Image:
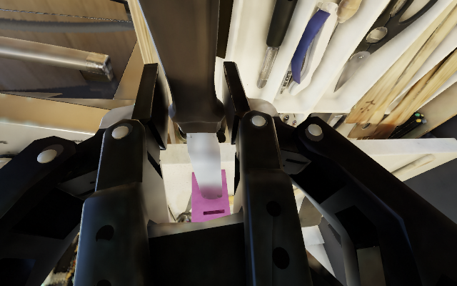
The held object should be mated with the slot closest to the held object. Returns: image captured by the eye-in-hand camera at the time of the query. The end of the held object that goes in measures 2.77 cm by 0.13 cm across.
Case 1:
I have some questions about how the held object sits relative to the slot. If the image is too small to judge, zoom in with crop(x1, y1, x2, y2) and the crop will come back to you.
crop(160, 160, 260, 260)
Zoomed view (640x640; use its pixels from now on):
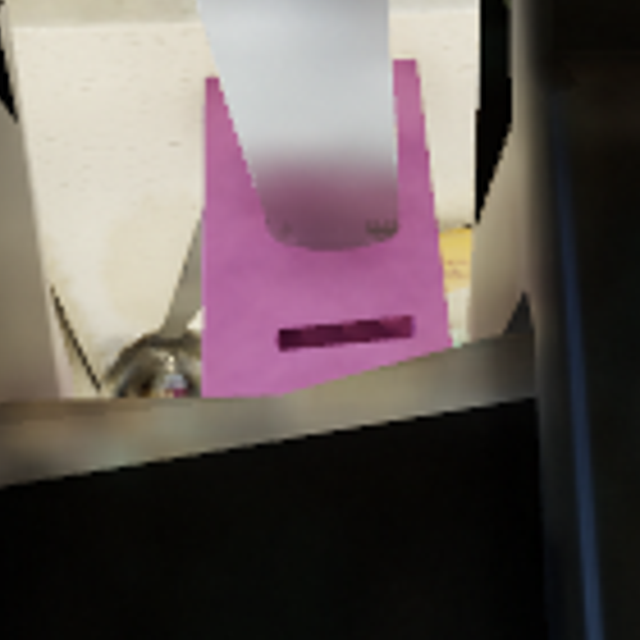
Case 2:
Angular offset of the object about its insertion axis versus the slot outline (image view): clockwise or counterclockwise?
clockwise
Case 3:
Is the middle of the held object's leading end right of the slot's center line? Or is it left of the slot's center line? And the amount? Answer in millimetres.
1.1 mm left
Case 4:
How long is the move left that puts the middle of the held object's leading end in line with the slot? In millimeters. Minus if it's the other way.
-1.1
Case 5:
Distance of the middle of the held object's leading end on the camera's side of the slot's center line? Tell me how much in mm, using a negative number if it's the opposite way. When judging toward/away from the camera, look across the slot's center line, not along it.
-13.0
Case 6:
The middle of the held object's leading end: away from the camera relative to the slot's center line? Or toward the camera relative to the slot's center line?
away
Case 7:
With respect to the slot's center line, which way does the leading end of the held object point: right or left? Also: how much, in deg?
1 degree right
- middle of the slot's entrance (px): (346, 332)
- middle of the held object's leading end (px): (336, 247)
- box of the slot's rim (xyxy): [276, 315, 415, 351]
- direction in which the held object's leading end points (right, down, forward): [-0.03, 0.59, 0.81]
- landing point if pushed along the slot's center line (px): (338, 275)
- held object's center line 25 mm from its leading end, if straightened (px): (333, 207)
